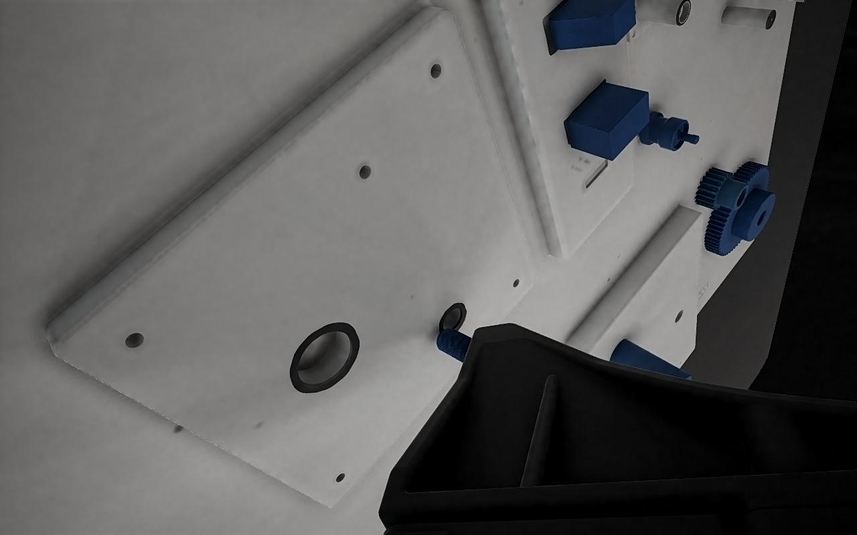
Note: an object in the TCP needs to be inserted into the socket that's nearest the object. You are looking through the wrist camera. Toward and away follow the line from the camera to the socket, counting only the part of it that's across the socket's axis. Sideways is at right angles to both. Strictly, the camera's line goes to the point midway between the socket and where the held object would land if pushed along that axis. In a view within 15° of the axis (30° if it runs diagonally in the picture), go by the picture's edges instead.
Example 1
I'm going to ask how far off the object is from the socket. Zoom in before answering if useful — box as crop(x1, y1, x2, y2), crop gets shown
crop(380, 280, 480, 380)
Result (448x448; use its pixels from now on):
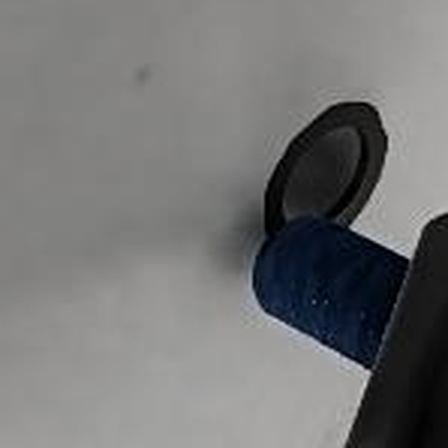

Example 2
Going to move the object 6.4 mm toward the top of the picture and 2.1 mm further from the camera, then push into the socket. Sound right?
Not yet. Swing the object's rear end 6° toward the bottom of the picture and 15° further from the camera, pivoting on its leading end. Then make that move, and push it straight in.

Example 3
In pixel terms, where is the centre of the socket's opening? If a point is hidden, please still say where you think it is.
[326, 179]

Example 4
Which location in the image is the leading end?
[296, 265]

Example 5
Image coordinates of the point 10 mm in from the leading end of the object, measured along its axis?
[381, 308]

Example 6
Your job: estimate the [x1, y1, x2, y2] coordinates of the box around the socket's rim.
[282, 127, 369, 231]

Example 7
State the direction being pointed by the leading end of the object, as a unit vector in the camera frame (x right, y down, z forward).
[-0.57, -0.19, 0.80]

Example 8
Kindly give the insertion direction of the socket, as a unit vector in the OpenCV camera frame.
[-0.66, -0.41, 0.63]

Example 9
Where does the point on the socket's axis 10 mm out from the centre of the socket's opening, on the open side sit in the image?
[422, 244]

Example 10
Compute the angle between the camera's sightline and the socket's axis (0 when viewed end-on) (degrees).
56

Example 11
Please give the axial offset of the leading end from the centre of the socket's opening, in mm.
3.5

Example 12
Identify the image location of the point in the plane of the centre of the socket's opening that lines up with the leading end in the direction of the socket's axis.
[263, 241]
